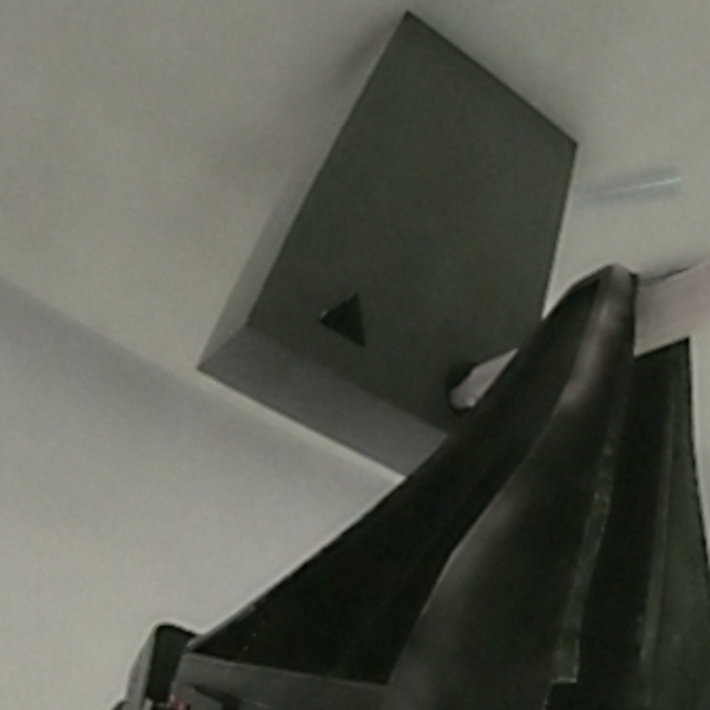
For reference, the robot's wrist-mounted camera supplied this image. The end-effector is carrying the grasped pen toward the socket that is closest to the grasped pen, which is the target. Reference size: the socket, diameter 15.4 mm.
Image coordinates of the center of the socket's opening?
(471, 392)
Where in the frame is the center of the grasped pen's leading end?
(455, 399)
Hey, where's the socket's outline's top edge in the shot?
(459, 361)
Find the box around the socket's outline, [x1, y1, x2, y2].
[444, 360, 496, 424]
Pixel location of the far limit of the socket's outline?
(494, 383)
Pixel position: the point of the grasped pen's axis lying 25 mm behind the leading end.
(521, 372)
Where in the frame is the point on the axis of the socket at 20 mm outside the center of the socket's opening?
(527, 371)
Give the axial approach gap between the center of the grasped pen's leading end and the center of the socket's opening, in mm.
1
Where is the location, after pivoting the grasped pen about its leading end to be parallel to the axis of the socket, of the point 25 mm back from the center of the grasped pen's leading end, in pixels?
(527, 373)
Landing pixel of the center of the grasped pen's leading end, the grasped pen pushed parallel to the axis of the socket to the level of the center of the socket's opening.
(453, 400)
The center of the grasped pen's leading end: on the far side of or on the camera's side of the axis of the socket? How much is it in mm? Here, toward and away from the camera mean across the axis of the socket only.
6 mm to the camera's side
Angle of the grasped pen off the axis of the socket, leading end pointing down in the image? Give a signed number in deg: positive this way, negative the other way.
+1
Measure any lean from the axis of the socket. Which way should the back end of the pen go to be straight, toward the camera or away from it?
Away from the camera, by 3°.
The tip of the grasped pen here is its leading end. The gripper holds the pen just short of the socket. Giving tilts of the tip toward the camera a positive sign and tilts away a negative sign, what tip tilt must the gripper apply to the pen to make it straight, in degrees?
+3°
